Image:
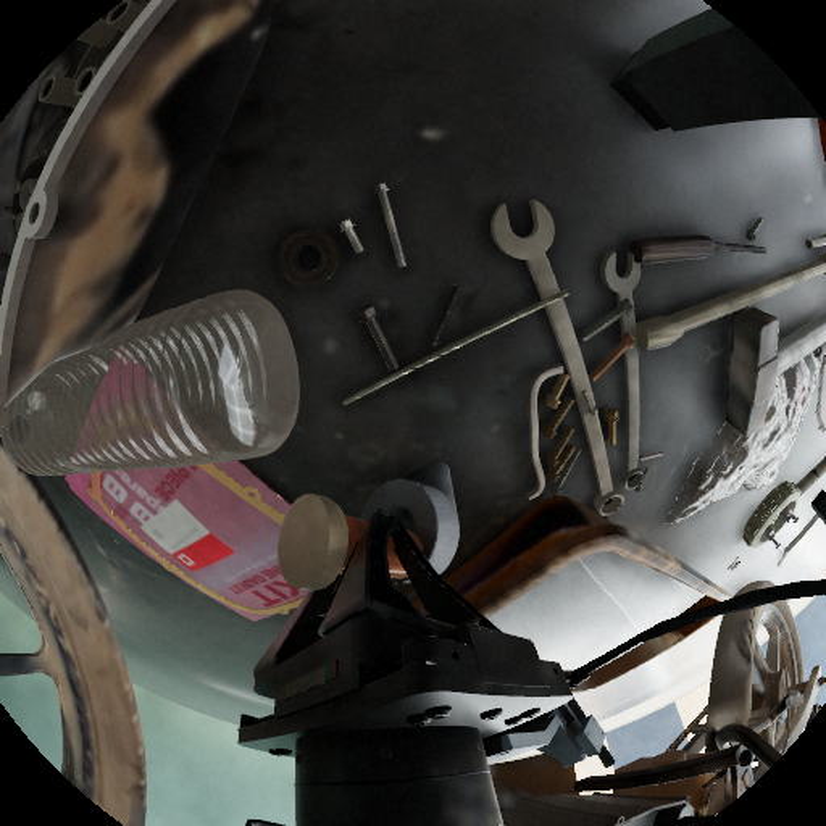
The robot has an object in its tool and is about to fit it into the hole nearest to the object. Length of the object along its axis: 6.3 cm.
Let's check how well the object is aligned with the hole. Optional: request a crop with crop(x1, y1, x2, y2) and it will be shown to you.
crop(260, 410, 540, 690)
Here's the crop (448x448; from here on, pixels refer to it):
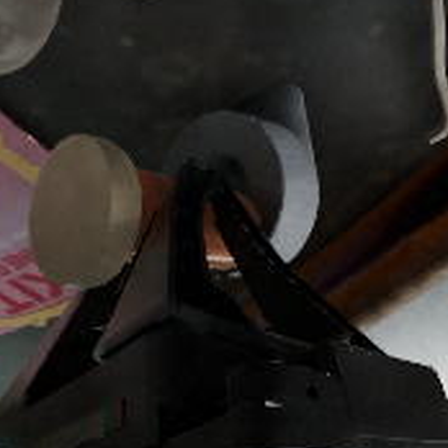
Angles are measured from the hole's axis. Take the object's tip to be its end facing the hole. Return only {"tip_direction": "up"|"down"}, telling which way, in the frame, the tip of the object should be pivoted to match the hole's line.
{"tip_direction": "up"}
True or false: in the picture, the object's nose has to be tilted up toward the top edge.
True
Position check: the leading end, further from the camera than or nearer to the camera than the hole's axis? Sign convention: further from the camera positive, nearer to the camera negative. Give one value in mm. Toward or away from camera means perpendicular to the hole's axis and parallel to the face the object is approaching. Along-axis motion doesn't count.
-13.2
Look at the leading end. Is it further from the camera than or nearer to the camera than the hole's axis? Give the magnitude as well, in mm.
nearer, 13.2 mm
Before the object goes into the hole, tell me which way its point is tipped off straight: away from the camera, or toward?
Toward
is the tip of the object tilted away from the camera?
no
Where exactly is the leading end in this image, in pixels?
(231, 230)
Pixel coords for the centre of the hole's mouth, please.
(213, 192)
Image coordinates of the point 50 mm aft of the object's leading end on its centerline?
(104, 209)
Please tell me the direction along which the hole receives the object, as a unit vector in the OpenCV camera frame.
[0.62, 0.35, 0.70]
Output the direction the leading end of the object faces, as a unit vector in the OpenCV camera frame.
[0.65, 0.38, 0.66]
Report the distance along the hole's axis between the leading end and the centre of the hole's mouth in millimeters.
3.7 mm
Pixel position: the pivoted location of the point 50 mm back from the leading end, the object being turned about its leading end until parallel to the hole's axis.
(107, 217)
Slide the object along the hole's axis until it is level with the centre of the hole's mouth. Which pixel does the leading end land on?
(238, 230)
